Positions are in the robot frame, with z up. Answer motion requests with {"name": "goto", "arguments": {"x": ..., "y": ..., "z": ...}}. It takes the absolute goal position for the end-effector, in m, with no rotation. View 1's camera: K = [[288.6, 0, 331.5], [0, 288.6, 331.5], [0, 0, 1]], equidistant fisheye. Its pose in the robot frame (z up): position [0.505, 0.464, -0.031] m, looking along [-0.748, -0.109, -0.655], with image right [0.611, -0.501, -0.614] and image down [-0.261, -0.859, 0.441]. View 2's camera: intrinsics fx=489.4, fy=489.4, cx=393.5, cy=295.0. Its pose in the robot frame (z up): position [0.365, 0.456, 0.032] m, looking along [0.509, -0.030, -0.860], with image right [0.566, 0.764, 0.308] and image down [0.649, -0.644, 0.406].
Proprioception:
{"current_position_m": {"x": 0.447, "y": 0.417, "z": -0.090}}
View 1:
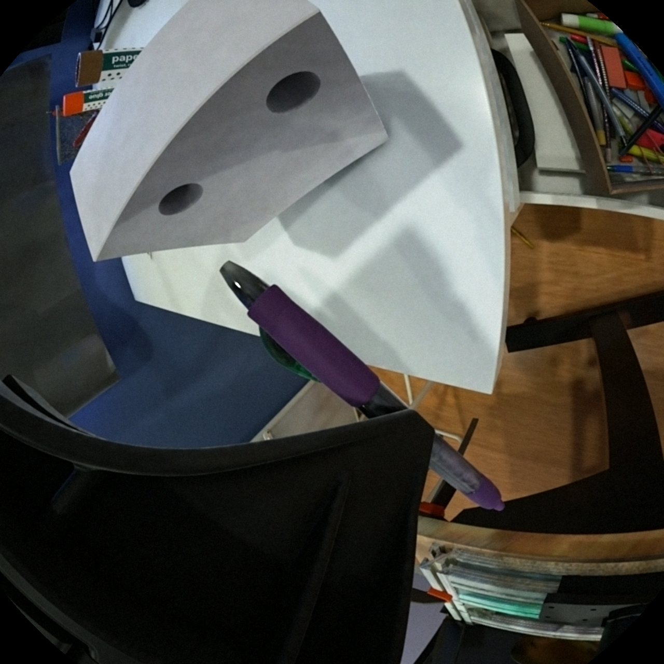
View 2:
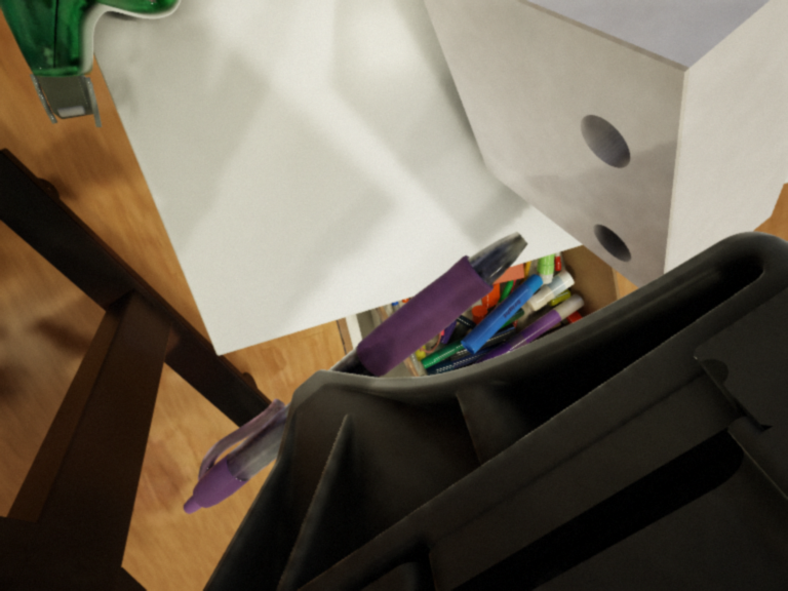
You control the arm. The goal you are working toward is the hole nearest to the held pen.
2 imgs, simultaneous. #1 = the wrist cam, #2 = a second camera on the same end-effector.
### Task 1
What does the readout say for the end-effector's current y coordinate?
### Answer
0.417 m

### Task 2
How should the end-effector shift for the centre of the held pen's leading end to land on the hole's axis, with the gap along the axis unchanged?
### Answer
{"name": "goto", "arguments": {"x": 0.441, "y": 0.417, "z": -0.090}}
